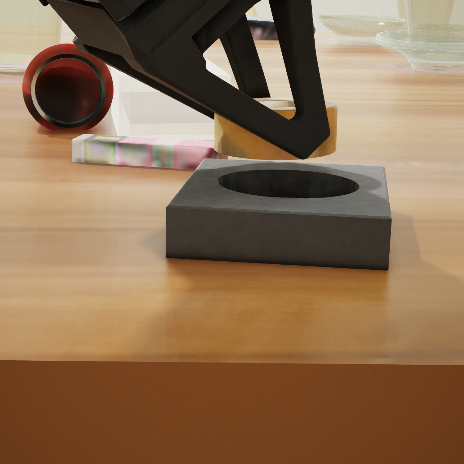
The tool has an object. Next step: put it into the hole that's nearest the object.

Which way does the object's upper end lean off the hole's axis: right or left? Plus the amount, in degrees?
Left, 2°

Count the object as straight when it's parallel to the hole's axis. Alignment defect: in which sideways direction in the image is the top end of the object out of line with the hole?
Left

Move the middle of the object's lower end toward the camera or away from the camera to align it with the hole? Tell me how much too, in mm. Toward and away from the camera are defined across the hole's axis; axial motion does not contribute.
Toward, 20.0 mm

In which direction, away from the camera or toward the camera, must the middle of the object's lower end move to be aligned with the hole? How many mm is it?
Toward, 20.0 mm

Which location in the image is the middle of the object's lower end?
[274, 149]

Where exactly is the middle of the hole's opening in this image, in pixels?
[288, 182]

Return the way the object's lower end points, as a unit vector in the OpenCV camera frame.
[0.01, 0.96, 0.28]

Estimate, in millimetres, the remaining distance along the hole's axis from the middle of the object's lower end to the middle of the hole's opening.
8.6 mm

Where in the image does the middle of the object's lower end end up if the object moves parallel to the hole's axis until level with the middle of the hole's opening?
[274, 171]

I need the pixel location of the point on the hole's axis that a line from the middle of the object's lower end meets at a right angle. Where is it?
[288, 159]
